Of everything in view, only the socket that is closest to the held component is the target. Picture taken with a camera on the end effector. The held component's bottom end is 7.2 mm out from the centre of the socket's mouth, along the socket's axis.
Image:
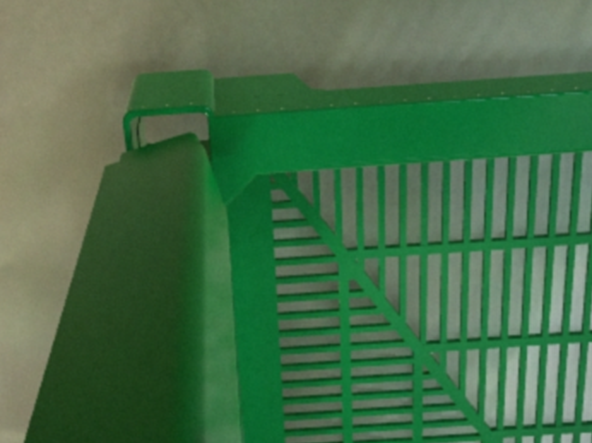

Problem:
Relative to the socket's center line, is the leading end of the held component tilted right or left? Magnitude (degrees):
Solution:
0°
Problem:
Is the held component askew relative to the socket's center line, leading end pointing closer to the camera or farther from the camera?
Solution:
Farther
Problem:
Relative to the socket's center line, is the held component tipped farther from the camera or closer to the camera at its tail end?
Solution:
Closer
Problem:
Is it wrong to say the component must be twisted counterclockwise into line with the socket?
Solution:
Yes
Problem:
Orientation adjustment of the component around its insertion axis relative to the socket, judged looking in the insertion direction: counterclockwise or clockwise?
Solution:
clockwise
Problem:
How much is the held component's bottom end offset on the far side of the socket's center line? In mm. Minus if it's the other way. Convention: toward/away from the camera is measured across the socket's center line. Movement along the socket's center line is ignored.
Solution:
2.6
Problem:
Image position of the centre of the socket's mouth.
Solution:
(171, 151)
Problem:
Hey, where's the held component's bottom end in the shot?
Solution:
(170, 176)
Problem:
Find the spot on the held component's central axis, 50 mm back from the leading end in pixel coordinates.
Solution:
(160, 284)
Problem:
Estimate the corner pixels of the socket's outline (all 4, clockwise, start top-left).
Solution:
(128, 117), (207, 112), (213, 184), (137, 189)
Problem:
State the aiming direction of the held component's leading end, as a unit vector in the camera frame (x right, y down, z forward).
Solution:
[-0.01, -0.33, 0.95]
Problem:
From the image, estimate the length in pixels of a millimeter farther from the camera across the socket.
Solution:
4.5
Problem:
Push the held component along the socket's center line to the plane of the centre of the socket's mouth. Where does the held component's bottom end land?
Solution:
(172, 162)
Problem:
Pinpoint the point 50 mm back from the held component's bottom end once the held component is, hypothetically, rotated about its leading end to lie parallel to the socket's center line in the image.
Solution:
(157, 302)
